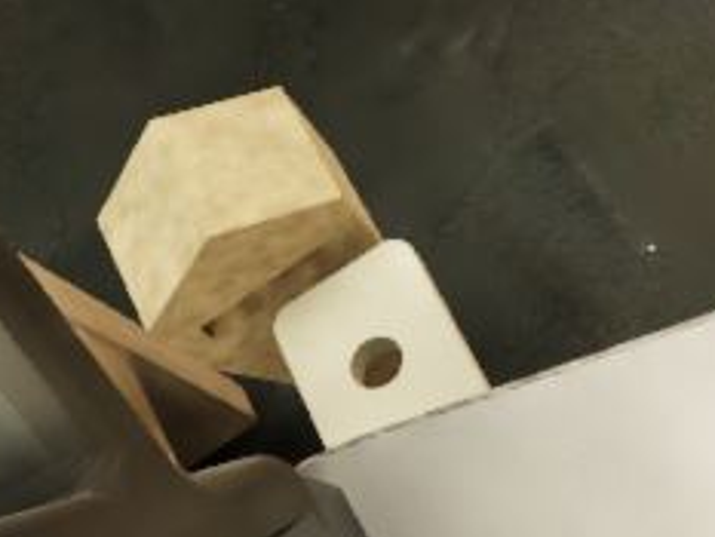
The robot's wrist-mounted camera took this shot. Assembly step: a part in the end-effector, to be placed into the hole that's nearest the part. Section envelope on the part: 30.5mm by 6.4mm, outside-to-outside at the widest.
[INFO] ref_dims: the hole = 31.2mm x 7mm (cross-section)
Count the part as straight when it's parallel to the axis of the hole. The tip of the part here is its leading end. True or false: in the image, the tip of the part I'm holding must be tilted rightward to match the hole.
False
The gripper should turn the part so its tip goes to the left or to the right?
So the tip goes to the left.
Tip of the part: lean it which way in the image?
Left
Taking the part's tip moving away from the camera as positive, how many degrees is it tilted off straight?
5°
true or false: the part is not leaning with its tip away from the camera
false
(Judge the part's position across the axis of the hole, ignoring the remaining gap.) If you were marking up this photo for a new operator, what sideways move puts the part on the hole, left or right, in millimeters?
Left, 12.2 mm
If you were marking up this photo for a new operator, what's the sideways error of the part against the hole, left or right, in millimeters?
Right, 12.2 mm
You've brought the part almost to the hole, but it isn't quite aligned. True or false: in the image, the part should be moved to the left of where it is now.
True
